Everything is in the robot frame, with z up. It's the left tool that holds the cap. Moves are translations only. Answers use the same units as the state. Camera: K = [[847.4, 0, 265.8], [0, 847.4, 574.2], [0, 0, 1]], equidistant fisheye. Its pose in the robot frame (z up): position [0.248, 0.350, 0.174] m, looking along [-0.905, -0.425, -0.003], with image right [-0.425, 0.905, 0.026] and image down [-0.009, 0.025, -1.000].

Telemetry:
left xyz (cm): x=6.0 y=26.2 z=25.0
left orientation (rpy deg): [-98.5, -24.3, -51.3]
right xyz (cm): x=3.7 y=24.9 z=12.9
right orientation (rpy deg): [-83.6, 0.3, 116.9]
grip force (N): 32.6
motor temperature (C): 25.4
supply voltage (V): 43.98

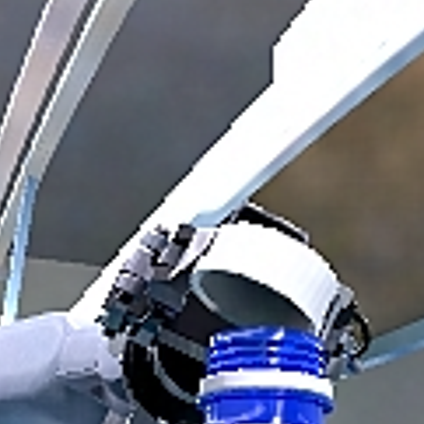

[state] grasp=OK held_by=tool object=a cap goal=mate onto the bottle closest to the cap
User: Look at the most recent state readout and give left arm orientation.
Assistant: [-98.5, -24.3, -51.3]
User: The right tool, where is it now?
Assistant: x=3.7 y=24.9 z=12.9
